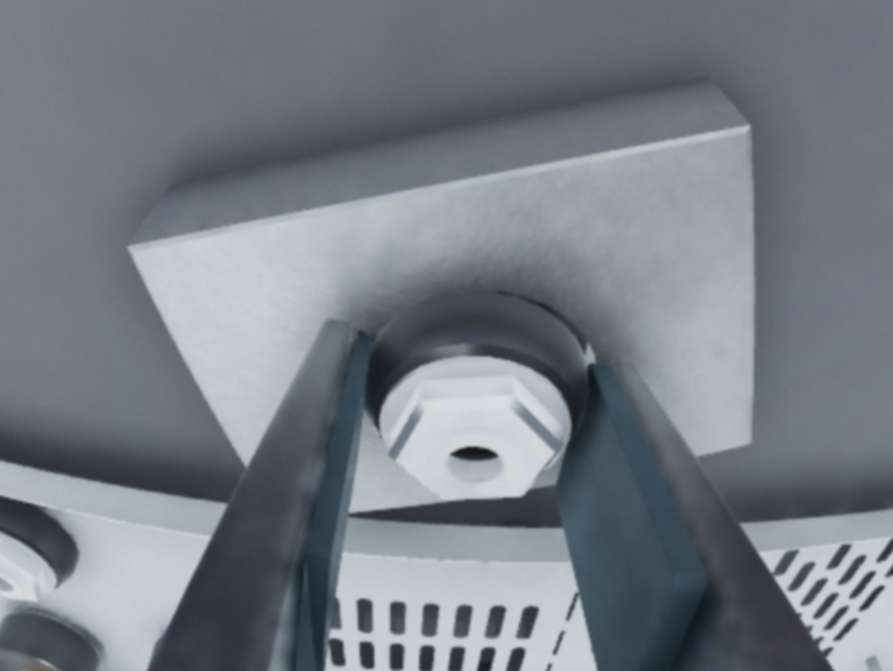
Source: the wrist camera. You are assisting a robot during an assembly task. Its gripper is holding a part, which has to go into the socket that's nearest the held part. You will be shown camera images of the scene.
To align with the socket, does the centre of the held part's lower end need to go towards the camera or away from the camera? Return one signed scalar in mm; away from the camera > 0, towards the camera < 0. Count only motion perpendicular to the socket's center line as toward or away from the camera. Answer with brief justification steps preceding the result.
Leading end at (476, 379), socket at (480, 385)
Gap along the axis ≈ 4.0 mm
Pushed straight in, it lands at (475, 360)
Its miss has a component of 25.3 px towards the camera
Scale that way ≈ 5.28 px/mm
Offset = 25.3 / 5.28 = 4.8 mm
Final answer: 4.8
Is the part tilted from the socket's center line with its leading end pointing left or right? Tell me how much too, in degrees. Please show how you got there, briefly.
Leading end at (476, 379)
10 mm back along its center line: (475, 434)
If it were straight, that would be at (478, 433)
The difference has a component of 3.0 px left
At about 8.08 px/mm, that's 3.0 / 8.08 = 0.4 mm
Its tail end leans asin(0.4 / 10) = 2° that way, so its leading end points right
Final answer: 2° right
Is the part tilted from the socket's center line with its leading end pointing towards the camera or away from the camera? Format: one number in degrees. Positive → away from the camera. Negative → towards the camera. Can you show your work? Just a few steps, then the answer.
If it were straight, the part would be seen about 42° from end-on
It's seen about 44° from end-on
Its tail end leans 44 - 42 = 2° away from the camera, so its leading end points towards the camera
Final answer: -2
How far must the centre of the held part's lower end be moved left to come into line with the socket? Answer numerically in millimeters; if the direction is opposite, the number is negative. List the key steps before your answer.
Leading end at (476, 379), socket at (480, 385)
Gap along the axis ≈ 4.0 mm
Pushed straight in, it lands at (475, 360)
Its miss has a component of 3.7 px left
Scale that way ≈ 7.13 px/mm
Offset = 3.7 / 7.13 = 0.5 mm
Final answer: -0.5
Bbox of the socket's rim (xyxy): [363, 290, 597, 462]
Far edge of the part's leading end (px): (479, 451)
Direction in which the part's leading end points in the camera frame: [-0.02, -0.49, 0.87]
